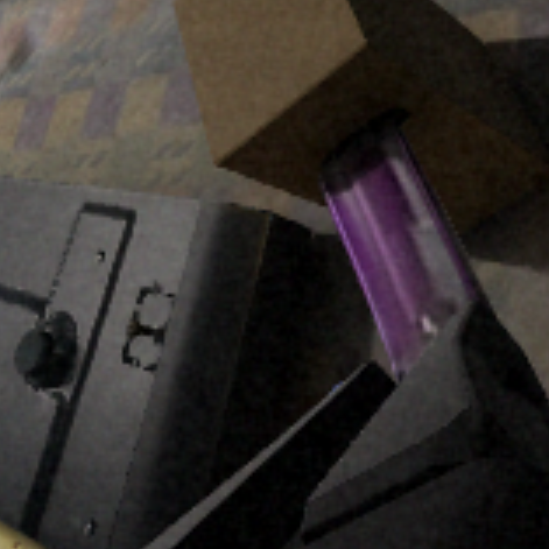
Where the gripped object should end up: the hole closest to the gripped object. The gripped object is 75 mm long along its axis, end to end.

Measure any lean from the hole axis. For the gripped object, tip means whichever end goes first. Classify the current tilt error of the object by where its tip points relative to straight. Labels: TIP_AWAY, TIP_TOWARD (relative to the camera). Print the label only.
TIP_TOWARD
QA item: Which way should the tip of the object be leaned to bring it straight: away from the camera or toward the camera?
The tip should be leaned 5° away from the camera.
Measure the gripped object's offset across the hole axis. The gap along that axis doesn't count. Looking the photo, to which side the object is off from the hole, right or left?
Left
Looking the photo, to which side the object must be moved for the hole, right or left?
Right
